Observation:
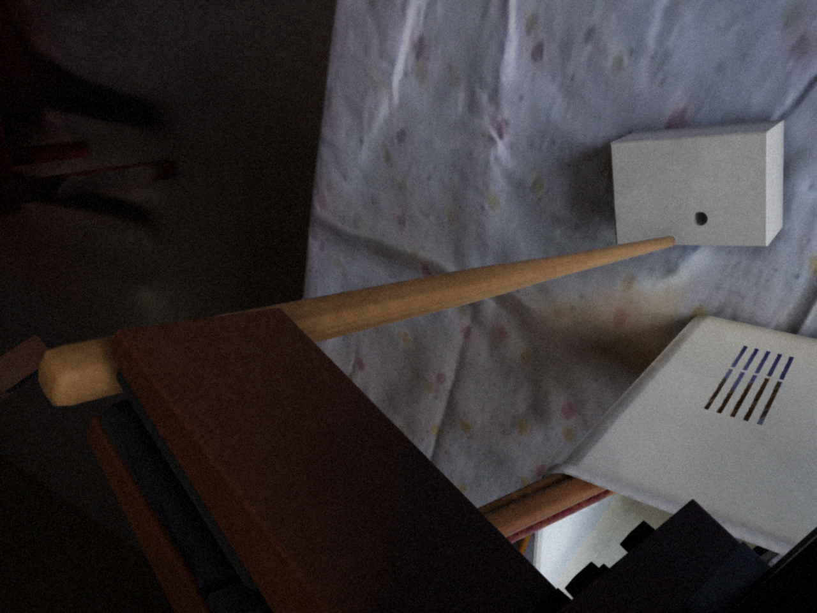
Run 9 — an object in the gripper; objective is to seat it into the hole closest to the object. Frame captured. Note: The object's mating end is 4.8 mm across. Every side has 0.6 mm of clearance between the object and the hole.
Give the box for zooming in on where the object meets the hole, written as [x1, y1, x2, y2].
[610, 190, 710, 290]
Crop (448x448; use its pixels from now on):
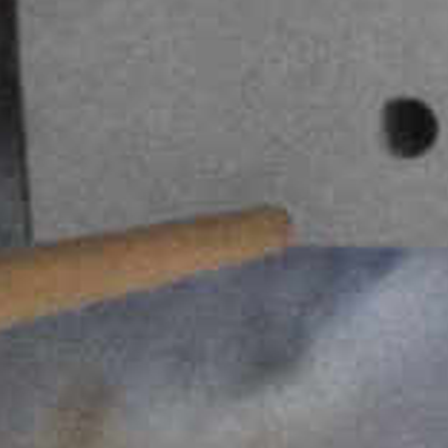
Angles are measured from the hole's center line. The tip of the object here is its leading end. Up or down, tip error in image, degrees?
Down 10°
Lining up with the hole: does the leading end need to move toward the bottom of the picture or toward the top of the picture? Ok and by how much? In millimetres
up, 2 mm
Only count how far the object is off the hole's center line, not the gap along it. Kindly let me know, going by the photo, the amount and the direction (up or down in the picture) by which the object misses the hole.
Down, 2 mm
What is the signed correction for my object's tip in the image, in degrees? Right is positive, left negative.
-3°
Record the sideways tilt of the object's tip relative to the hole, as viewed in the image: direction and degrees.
Right, 3°
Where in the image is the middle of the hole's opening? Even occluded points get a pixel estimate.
(405, 128)
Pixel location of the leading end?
(273, 228)
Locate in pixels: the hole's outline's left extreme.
(372, 123)
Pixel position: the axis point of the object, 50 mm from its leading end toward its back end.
(56, 276)
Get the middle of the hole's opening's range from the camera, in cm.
33.4 cm
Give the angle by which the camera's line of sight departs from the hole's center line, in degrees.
20 degrees
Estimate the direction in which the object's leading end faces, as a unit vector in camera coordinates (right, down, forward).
[0.62, -0.15, 0.77]
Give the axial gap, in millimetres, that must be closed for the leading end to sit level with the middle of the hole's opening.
33 mm
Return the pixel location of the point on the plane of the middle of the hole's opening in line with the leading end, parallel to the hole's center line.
(377, 139)
